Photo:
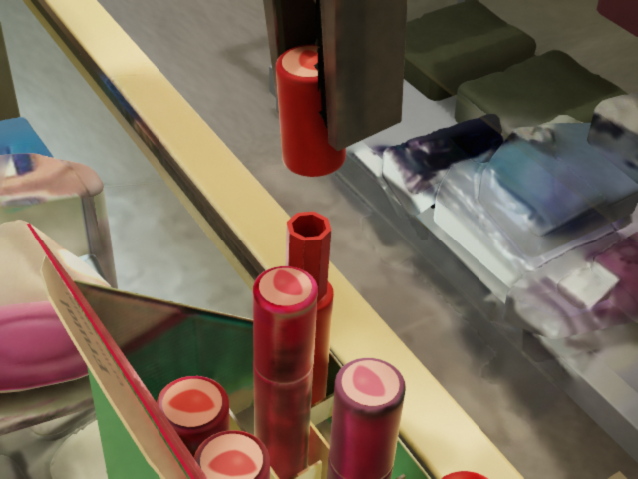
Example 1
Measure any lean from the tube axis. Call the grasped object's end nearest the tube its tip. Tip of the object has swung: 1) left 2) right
2
